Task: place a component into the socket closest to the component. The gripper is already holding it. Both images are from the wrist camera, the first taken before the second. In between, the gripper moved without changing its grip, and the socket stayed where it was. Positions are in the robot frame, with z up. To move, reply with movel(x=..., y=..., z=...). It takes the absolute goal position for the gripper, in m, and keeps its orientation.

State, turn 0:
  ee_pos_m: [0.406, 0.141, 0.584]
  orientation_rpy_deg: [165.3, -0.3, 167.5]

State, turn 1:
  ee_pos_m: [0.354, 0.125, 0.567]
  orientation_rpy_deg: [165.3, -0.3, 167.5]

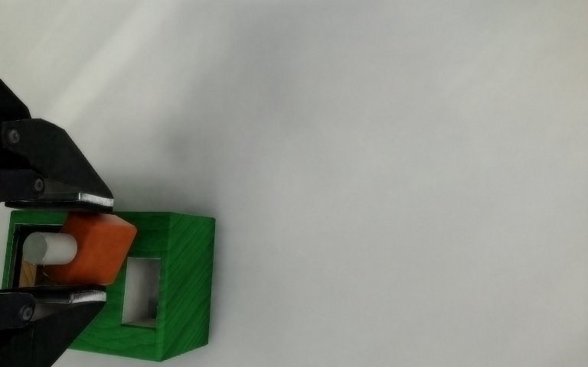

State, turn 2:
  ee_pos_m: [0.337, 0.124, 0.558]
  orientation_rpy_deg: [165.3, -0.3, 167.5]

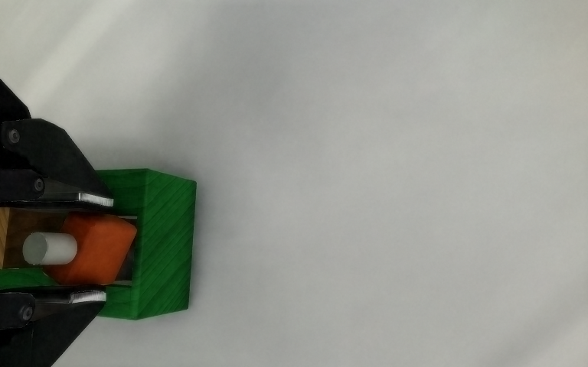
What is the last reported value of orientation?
[165.3, -0.3, 167.5]
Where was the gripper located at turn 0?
[0.406, 0.141, 0.584]
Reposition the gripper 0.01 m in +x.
movel(x=0.347, y=0.124, z=0.558)
